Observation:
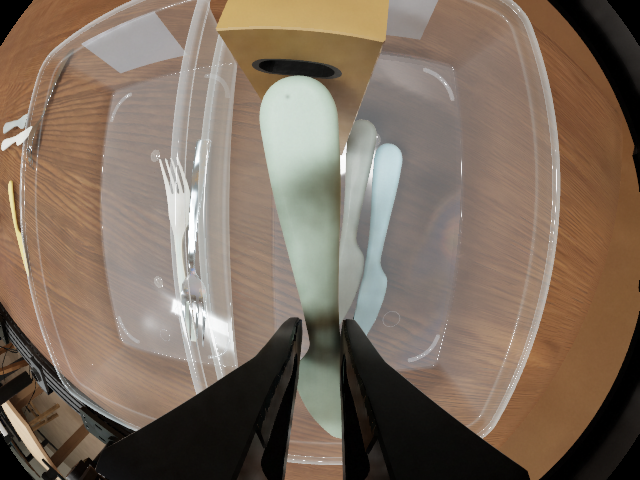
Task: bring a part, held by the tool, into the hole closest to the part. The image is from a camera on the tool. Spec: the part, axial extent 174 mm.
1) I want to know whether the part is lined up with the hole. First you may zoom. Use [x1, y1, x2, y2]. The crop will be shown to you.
[80, 0, 450, 370]
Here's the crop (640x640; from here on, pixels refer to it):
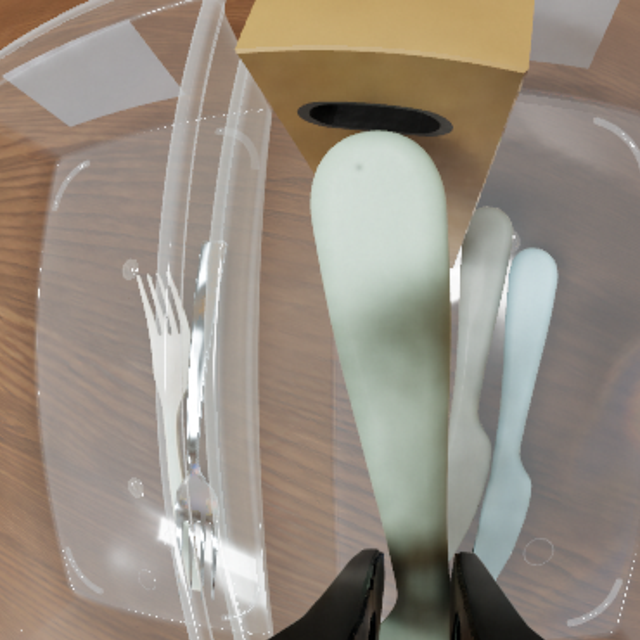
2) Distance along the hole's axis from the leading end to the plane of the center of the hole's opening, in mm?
4.1 mm
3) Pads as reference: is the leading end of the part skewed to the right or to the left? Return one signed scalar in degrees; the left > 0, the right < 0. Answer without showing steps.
+8.4
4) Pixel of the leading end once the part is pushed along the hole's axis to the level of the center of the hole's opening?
[372, 112]
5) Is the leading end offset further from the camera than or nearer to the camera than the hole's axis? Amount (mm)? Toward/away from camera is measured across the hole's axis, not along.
nearer, 2.1 mm
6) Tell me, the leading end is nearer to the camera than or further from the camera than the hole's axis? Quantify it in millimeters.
nearer, 2.1 mm
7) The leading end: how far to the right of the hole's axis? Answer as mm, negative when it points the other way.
-0.3
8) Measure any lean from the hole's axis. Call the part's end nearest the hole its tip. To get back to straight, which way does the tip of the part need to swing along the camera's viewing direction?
Away from the camera
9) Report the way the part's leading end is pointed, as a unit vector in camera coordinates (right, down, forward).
[-0.11, -0.94, -0.33]
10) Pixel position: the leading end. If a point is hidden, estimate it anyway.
[368, 132]
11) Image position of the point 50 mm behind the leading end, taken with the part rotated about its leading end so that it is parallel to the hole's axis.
[316, 428]
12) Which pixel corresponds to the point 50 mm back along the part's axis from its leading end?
[402, 416]
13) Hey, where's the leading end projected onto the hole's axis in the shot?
[369, 138]
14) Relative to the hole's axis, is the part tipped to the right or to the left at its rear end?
right
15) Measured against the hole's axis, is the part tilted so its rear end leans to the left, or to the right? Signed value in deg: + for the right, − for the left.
+17.2
